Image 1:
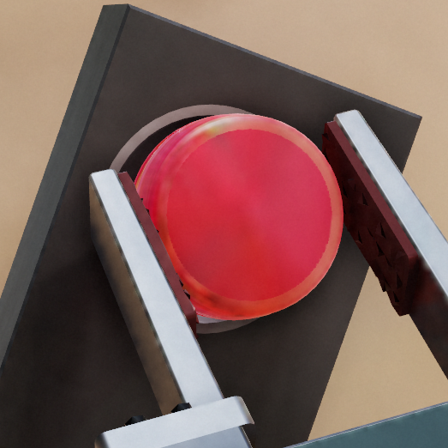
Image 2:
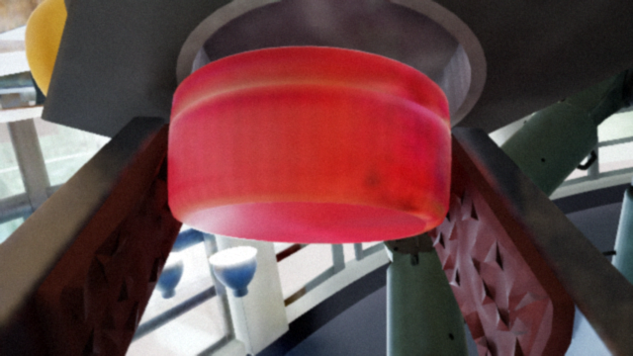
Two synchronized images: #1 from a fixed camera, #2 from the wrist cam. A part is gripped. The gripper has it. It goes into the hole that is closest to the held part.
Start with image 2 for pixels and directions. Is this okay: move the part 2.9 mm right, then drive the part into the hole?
Not yet. Swing the part's rear end 7.7° to the near side, pivoting on its leading end. Then make that move, and slide it straight in.
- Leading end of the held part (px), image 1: (226, 217)
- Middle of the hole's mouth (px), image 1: (208, 219)
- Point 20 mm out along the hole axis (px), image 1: (237, 230)
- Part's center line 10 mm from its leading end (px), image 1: (240, 216)
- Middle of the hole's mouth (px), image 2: (329, 98)
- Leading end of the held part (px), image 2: (311, 117)
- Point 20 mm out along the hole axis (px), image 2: (330, 218)
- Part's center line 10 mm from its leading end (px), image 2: (309, 179)
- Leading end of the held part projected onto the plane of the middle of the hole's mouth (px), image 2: (311, 97)
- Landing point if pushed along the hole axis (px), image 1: (221, 216)

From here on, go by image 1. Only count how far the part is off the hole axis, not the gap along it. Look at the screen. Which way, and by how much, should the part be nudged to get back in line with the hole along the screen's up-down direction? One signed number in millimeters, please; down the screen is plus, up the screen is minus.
+1.6 mm

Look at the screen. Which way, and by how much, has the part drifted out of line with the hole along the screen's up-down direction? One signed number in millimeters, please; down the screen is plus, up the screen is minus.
-1.6 mm
